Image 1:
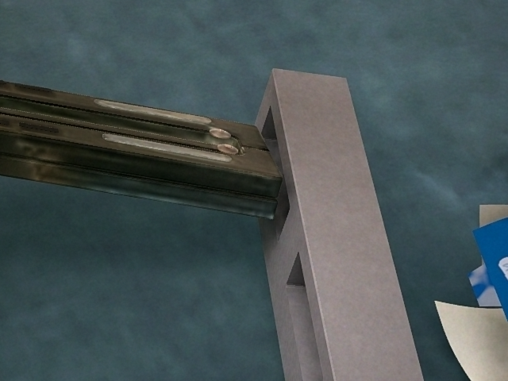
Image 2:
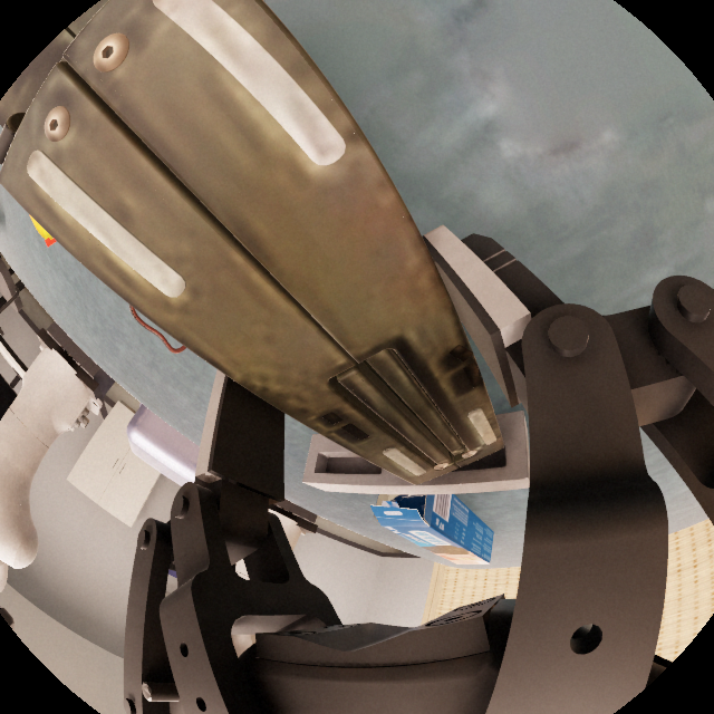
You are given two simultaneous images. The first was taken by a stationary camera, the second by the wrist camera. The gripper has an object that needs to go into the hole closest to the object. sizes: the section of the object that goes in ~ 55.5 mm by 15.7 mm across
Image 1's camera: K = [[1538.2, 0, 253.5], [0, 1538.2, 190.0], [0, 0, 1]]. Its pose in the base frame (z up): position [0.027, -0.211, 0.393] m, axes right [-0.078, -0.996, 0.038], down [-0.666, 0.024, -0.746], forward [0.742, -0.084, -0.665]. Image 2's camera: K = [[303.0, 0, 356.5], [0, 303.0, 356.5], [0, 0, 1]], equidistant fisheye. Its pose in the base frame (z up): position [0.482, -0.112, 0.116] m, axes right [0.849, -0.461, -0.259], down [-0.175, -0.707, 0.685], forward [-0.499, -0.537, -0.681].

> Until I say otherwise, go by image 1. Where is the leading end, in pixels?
(265, 171)
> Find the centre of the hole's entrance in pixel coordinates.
(274, 171)
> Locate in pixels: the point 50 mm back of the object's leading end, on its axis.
(129, 147)
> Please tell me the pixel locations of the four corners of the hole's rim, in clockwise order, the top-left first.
(270, 104), (290, 207), (278, 242), (259, 138)
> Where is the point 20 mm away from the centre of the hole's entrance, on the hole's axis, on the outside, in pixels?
(220, 165)
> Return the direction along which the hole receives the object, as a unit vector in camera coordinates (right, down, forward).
[0.96, 0.11, 0.25]
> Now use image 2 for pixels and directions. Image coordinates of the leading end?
(455, 456)
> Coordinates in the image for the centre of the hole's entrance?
(457, 457)
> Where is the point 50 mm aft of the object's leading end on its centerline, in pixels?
(428, 426)
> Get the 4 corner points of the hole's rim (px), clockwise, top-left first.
(414, 448), (505, 438), (506, 466), (411, 473)
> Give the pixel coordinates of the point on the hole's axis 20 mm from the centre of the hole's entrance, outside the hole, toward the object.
(447, 447)
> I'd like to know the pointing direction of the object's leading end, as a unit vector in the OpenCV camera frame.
[0.50, 0.52, 0.69]
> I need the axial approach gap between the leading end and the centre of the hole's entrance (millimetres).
3.1 mm
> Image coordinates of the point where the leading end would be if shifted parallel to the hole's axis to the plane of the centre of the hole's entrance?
(457, 457)
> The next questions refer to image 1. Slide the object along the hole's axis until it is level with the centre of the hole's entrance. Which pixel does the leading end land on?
(274, 172)
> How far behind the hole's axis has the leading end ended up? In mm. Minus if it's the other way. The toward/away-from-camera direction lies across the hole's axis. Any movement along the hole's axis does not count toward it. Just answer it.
-0.3
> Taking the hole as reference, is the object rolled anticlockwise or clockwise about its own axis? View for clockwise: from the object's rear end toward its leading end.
anticlockwise
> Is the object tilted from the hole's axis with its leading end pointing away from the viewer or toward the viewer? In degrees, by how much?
toward, 0.7°
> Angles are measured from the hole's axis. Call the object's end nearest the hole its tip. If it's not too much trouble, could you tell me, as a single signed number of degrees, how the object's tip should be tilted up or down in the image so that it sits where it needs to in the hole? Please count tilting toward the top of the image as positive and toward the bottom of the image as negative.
+2.9°
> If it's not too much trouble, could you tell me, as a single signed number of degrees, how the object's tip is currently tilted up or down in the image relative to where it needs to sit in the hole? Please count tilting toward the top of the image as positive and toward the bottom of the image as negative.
-2.9°
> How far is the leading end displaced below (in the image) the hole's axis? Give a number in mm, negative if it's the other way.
0.2
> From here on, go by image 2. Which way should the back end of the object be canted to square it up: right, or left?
It should be canted left.
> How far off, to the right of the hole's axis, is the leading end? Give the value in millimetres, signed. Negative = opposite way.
-0.3
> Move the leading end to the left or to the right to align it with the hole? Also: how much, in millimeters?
right, 0.3 mm
